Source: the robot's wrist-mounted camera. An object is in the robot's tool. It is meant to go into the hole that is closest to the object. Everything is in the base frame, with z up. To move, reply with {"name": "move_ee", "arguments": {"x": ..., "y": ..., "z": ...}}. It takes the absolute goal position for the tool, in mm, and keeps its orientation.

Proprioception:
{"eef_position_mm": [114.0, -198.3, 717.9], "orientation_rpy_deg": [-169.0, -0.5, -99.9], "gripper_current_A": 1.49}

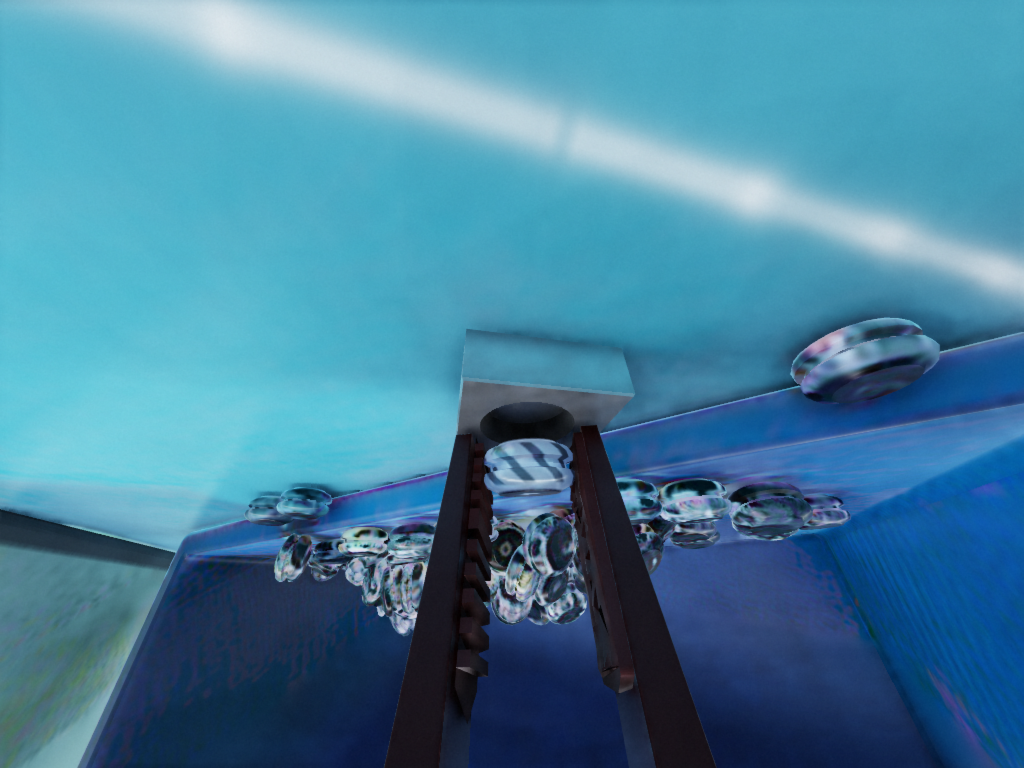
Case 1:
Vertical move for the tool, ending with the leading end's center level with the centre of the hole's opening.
{"name": "move_ee", "arguments": {"x": 114.0, "y": -198.3, "z": 715.6}}
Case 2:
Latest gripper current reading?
1.49 A
